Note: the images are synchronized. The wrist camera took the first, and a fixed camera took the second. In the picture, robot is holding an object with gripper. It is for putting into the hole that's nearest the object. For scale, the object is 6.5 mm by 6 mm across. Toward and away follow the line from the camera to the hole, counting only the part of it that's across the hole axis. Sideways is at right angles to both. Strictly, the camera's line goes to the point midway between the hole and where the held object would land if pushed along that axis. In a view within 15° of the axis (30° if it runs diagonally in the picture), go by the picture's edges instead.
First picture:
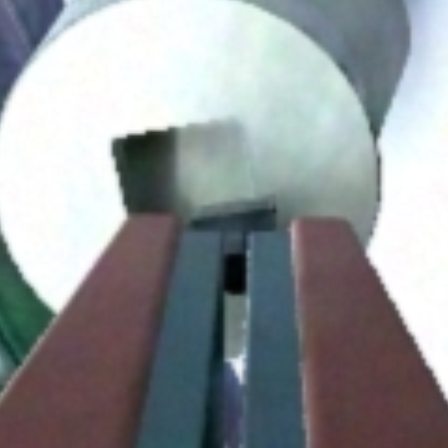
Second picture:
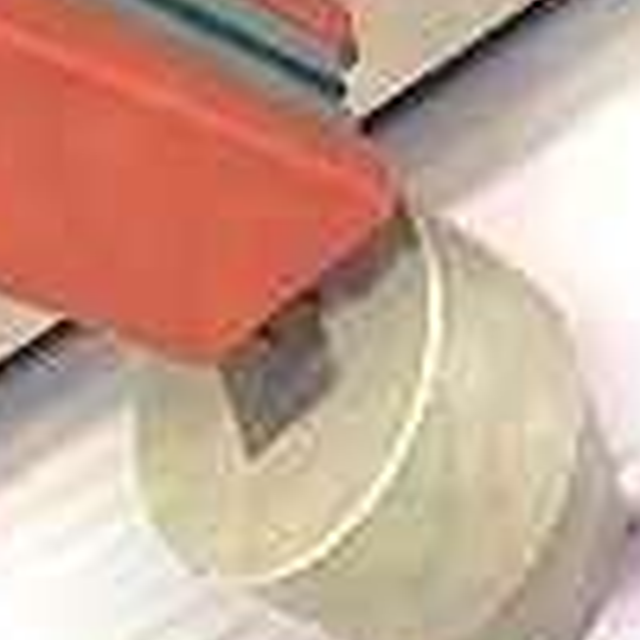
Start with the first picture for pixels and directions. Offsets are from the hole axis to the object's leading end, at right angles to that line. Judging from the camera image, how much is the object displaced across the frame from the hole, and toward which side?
4.4 mm toward the right
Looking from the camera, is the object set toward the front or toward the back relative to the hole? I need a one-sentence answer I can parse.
It is set toward the back.
